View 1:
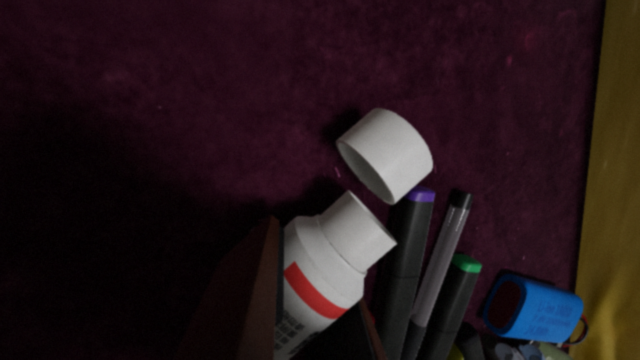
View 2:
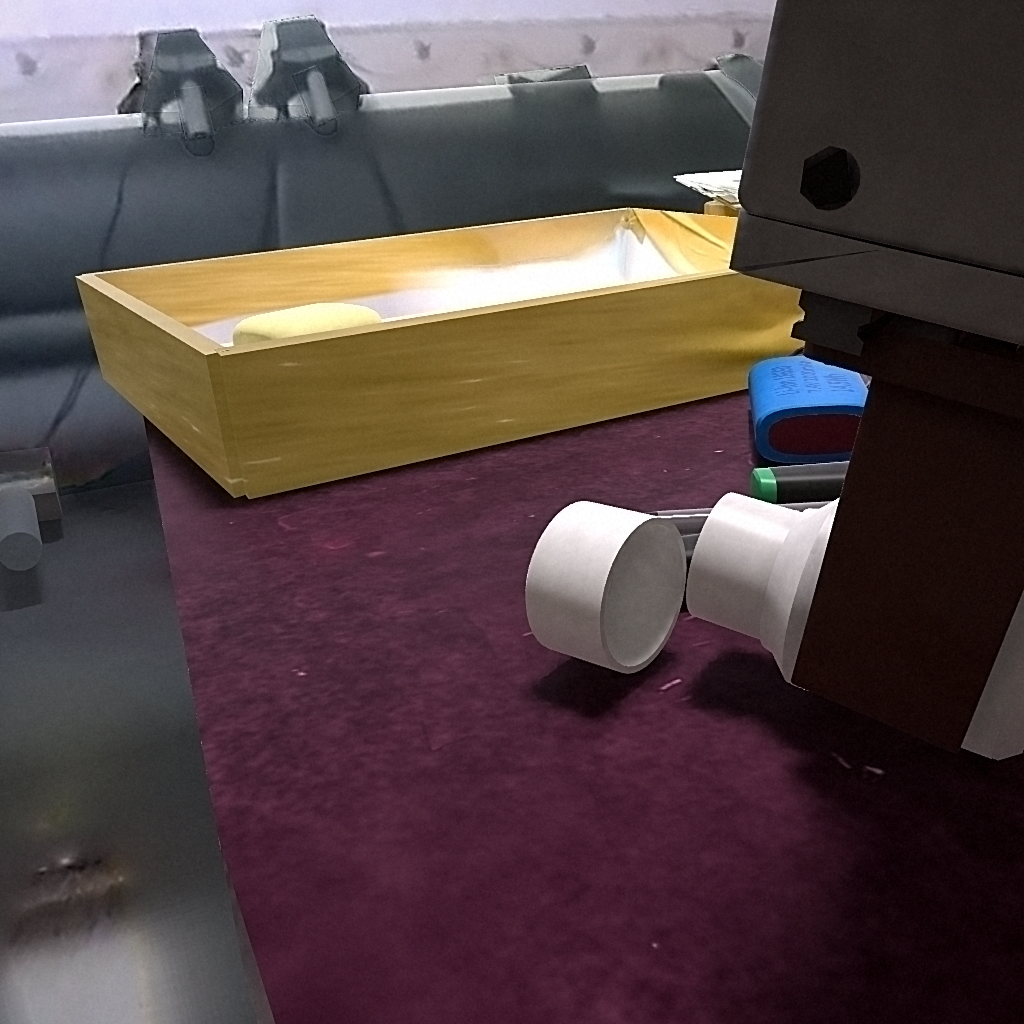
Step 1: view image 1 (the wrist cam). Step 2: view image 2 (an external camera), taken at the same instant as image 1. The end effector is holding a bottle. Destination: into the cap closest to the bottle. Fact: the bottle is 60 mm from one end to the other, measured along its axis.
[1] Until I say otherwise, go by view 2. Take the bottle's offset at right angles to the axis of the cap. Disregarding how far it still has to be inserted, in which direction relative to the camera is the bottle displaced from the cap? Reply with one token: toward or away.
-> away
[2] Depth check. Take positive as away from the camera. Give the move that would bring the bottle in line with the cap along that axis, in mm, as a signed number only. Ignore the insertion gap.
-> -7.9
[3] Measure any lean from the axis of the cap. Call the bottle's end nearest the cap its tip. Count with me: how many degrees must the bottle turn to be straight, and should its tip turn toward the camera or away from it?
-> 9 degrees, away from the camera.
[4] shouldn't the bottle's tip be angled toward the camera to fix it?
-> no
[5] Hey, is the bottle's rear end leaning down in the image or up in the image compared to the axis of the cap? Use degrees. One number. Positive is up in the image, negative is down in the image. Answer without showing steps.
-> -4
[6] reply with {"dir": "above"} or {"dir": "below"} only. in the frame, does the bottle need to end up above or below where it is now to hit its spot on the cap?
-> {"dir": "below"}
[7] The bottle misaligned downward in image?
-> No
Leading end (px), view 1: (372, 215)
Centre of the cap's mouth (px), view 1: (363, 172)
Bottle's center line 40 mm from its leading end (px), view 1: (291, 286)
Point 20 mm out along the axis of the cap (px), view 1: (321, 209)
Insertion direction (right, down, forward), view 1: [0.76, -0.65, 0.06]
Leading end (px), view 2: (714, 554)
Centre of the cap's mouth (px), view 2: (645, 595)
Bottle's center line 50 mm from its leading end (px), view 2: (989, 643)
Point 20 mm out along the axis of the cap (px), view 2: (741, 621)
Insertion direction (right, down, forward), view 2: [-0.77, -0.18, 0.61]
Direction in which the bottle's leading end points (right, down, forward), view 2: [-0.83, -0.28, 0.48]
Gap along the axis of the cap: 7.9 mm
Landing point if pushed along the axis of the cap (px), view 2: (678, 546)
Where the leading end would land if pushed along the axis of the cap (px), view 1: (388, 201)
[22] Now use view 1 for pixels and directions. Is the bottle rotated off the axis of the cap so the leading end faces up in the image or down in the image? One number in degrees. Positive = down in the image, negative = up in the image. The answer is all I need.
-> -1
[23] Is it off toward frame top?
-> No
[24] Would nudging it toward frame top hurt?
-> No
